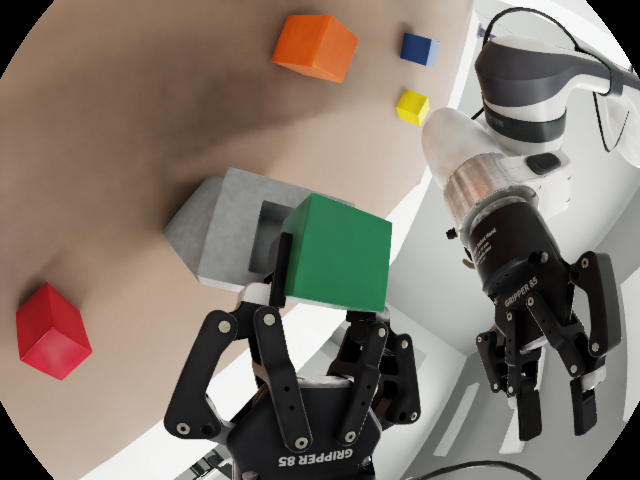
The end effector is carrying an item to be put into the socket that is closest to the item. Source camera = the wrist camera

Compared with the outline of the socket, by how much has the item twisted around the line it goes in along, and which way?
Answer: Clockwise, 2°.
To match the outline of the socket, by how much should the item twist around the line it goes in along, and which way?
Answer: Anticlockwise, 2°.
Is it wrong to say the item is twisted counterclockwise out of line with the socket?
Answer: Yes
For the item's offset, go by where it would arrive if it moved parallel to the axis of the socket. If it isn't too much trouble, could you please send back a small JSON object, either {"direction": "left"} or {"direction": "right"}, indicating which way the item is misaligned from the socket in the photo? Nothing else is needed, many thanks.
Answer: {"direction": "right"}
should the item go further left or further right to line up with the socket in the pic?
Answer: further left
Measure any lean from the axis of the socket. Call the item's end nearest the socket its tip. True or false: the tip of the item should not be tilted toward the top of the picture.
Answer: True
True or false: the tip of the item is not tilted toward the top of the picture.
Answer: False
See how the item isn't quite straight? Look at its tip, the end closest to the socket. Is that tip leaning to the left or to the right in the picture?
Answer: Left
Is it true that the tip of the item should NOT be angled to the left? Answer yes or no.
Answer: yes
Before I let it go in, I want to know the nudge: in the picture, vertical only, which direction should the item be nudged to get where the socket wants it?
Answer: Up
